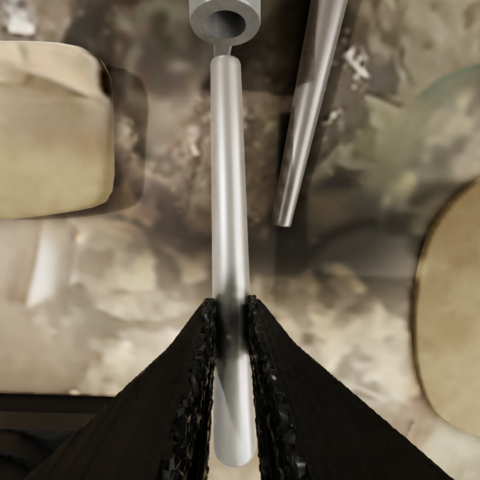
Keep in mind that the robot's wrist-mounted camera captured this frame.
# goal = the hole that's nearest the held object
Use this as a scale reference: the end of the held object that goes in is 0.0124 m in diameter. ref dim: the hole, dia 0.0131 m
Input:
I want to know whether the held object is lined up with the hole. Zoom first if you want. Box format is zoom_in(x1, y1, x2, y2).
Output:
zoom_in(130, 0, 370, 240)
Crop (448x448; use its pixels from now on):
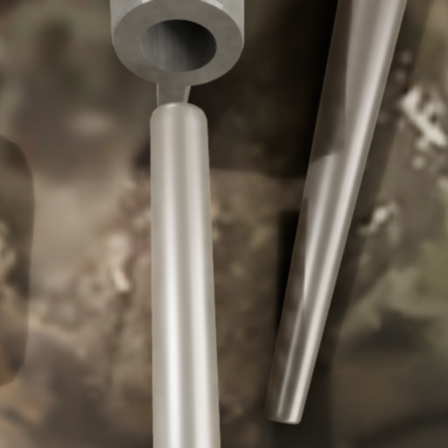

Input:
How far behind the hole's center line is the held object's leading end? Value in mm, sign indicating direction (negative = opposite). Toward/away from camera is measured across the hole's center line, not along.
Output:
3.9

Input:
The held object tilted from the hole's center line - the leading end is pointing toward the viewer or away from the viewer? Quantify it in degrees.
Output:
away, 0.8 degrees

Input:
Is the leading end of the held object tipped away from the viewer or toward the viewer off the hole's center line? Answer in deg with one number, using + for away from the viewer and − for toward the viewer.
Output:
0.8

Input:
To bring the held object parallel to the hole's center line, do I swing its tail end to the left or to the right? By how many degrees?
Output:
left, 0.2 degrees
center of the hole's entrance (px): (178, 47)
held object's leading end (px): (178, 115)
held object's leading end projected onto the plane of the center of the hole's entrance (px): (177, 62)
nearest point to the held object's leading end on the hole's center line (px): (179, 103)
